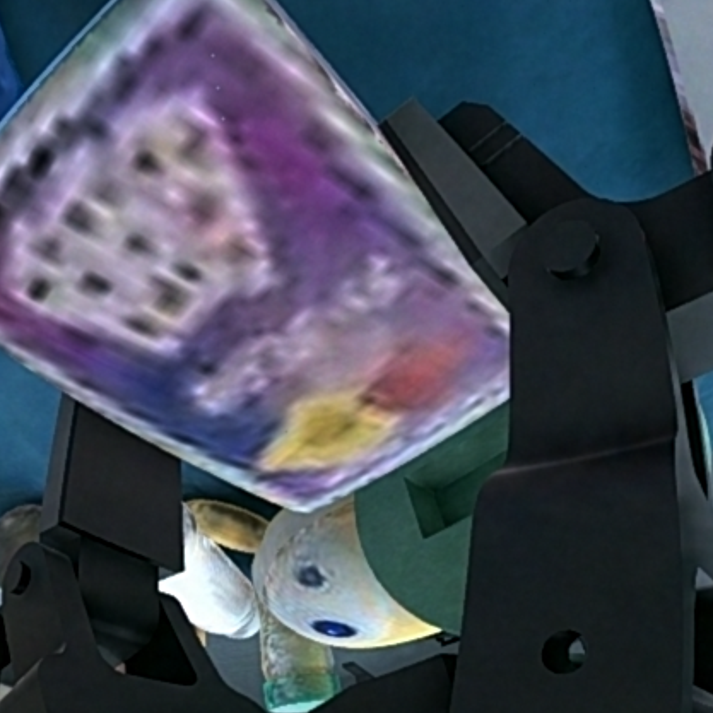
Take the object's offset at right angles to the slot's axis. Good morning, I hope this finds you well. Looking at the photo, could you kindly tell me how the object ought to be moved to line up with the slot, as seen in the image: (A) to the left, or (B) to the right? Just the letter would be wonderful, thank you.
A

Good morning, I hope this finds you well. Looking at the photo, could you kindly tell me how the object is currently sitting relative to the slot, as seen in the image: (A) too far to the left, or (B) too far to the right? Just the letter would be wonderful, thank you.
B

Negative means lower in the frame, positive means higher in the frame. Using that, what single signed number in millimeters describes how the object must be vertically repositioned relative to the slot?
+12 mm
